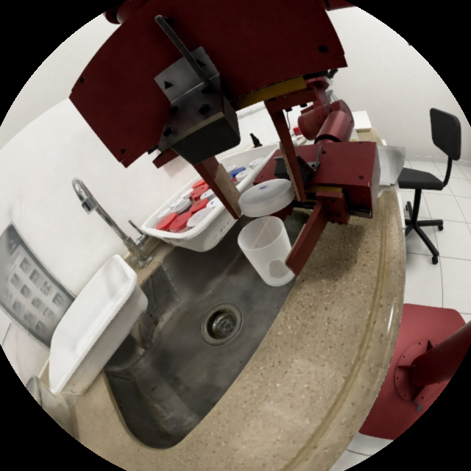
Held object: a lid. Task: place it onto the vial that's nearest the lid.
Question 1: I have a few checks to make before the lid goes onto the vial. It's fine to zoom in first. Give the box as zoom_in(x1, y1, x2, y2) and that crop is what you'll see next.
zoom_in(180, 150, 330, 300)
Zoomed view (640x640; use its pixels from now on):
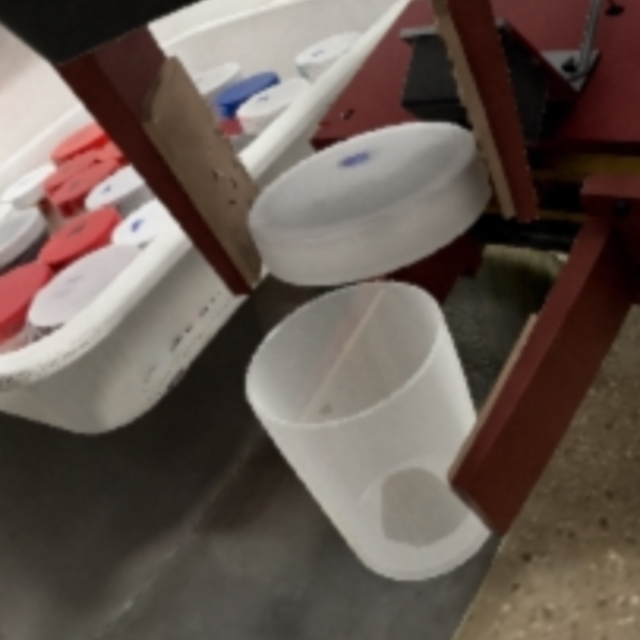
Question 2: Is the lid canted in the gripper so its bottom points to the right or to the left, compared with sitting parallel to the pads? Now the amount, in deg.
0°
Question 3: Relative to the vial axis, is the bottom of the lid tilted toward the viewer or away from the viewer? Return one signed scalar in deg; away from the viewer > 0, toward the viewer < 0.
-4
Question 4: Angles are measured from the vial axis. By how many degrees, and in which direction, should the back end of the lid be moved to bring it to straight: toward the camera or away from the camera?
4°, toward the camera
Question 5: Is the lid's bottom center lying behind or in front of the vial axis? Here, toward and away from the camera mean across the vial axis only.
Behind
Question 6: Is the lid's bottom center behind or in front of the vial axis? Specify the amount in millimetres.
6.7 mm behind
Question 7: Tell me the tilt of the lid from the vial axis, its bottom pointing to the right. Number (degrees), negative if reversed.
-2
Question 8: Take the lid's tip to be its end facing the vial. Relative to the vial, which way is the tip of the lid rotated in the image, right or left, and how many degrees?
Left, 2 degrees
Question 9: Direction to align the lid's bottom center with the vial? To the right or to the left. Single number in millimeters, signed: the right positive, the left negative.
-15.8
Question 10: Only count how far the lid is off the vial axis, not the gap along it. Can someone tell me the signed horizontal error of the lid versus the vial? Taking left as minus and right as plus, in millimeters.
+15.8 mm
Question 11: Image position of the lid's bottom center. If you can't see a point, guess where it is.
(375, 217)
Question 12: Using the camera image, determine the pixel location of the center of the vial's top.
(340, 347)
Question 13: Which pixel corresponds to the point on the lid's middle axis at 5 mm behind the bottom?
(366, 193)
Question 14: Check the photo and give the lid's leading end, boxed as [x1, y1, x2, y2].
[264, 161, 492, 286]
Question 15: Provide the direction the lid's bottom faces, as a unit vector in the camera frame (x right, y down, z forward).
[0.41, 0.77, 0.49]
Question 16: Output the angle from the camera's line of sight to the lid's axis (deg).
66
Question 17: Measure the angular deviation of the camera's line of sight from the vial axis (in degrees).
55
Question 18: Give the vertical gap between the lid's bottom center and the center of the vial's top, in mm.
18.2
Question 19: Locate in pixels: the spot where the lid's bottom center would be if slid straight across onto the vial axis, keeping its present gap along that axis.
(301, 270)
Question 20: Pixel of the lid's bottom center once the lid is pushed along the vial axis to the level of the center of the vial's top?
(408, 294)
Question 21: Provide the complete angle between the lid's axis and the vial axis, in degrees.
4
